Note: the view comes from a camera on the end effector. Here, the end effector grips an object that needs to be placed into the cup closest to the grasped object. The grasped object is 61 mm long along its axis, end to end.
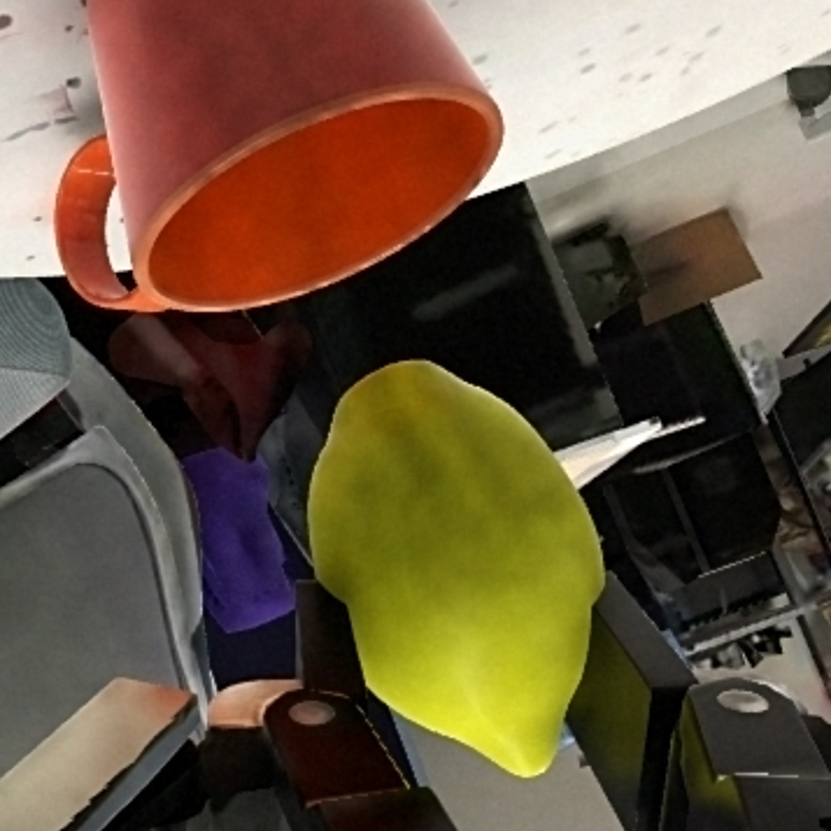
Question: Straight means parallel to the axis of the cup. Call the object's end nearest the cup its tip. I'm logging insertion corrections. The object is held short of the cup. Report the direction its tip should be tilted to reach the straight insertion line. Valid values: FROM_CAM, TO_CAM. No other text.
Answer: FROM_CAM
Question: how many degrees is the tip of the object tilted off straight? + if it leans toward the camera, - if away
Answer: +4.0°
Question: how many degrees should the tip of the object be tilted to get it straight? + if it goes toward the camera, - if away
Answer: -4.0°
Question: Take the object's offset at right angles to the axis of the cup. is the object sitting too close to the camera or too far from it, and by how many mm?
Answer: too close to the camera, 3.9 mm
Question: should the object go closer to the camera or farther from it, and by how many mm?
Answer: farther from the camera, 3.9 mm
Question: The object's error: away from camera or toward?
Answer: Toward the camera.
